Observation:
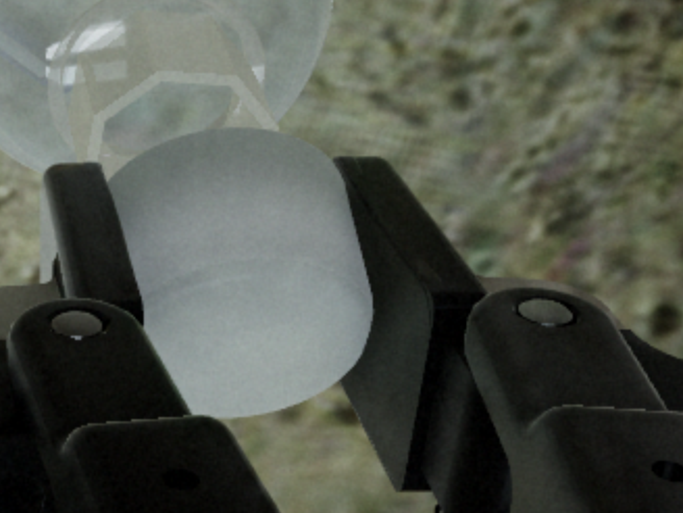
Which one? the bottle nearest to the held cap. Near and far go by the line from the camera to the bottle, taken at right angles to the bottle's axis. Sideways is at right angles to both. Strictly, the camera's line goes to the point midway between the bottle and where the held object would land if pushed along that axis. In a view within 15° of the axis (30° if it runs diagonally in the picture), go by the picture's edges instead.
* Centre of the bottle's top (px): (179, 156)
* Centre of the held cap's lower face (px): (215, 216)
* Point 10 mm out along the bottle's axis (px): (193, 201)
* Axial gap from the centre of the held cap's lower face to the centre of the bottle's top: 10.0 mm
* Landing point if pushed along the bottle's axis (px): (200, 170)
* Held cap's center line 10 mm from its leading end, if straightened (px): (232, 267)
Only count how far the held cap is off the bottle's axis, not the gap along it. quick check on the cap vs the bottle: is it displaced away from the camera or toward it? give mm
away from the camera, 2.9 mm
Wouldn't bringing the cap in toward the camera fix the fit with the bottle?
Yes
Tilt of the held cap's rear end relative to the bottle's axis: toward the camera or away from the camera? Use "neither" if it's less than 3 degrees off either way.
Away
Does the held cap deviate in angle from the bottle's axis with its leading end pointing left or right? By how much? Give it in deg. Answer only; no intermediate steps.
5.3 degrees right
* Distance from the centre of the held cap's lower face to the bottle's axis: 3.4 mm
